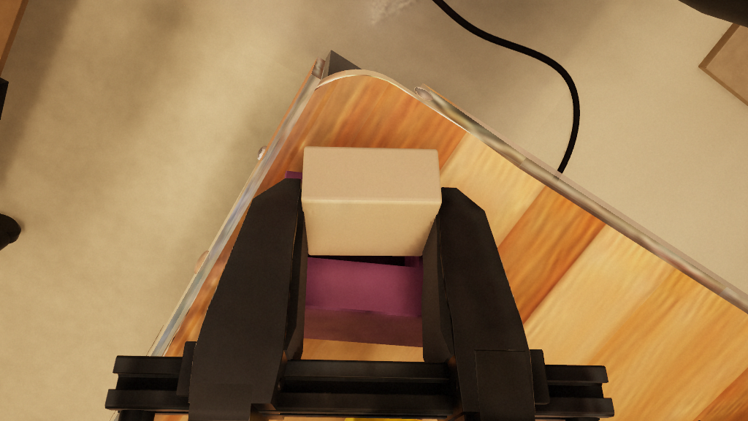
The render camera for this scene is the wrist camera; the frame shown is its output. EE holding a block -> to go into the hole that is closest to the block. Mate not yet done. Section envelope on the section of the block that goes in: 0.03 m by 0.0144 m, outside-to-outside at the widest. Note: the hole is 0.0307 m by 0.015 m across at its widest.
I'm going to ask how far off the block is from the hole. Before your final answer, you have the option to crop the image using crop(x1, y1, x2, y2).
crop(280, 100, 480, 300)
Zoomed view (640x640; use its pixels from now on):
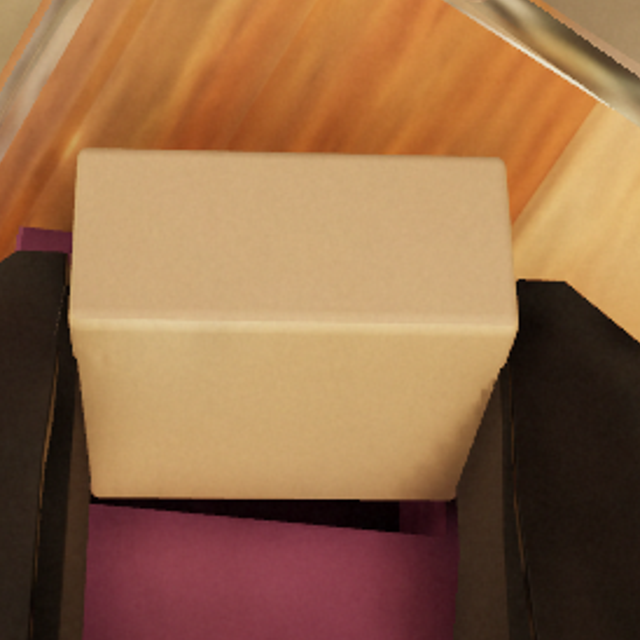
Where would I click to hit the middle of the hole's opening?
[268, 441]
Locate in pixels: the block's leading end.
[273, 424]
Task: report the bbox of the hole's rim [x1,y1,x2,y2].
[79, 349, 446, 537]
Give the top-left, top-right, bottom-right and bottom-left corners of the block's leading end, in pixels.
[97, 346], [446, 351], [455, 504], [90, 501]
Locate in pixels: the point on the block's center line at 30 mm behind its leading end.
[294, 242]
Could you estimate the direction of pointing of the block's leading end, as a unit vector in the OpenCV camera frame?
[-0.06, 0.45, 0.89]
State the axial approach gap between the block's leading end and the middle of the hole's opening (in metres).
0.003 m
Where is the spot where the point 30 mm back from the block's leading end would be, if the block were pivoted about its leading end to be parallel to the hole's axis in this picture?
[337, 204]
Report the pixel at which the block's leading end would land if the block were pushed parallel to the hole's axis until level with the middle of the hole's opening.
[269, 440]
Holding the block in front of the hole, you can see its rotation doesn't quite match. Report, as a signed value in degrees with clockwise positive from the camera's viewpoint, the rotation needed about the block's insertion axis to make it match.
+2.9 degrees
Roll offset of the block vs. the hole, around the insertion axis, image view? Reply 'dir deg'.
ccw 2.9
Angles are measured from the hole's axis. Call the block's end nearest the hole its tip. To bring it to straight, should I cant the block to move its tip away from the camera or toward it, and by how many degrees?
Tip toward the camera, 7.6°
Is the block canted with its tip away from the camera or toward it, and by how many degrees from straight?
Tip away from the camera, 7.6°
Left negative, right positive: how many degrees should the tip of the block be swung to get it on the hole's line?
-3.9°
